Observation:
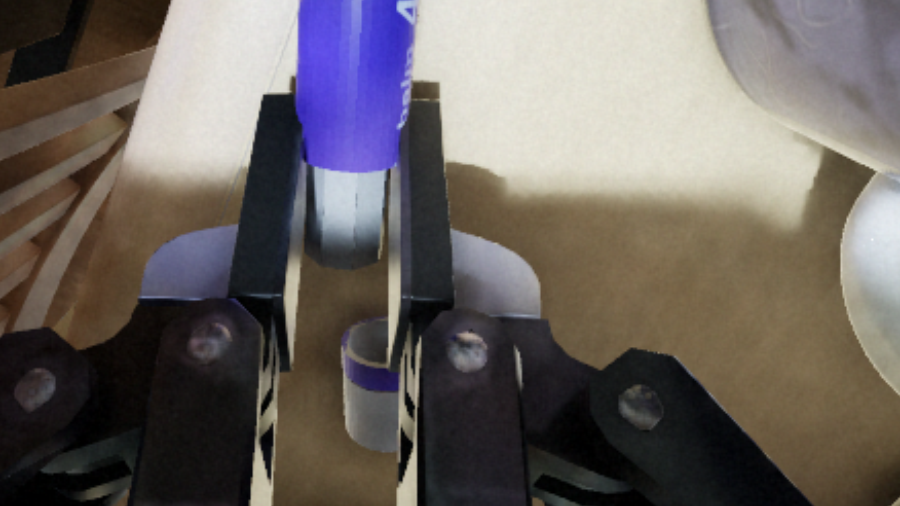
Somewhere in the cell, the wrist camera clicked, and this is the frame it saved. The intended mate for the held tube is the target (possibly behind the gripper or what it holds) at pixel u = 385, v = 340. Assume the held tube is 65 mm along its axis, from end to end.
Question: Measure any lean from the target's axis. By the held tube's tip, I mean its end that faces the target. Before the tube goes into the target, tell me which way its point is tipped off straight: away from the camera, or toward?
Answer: Away
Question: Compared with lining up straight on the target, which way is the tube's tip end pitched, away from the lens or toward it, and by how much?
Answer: Away from the lens, 2.4°
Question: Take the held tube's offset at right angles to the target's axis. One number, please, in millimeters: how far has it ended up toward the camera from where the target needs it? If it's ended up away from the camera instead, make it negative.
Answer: +13.5 mm
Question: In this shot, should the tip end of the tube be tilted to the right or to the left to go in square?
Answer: It should be tilted to the right.
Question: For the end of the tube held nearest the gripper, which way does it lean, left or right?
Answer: right
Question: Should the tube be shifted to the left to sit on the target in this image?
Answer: No
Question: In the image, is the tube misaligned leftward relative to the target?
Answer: Yes
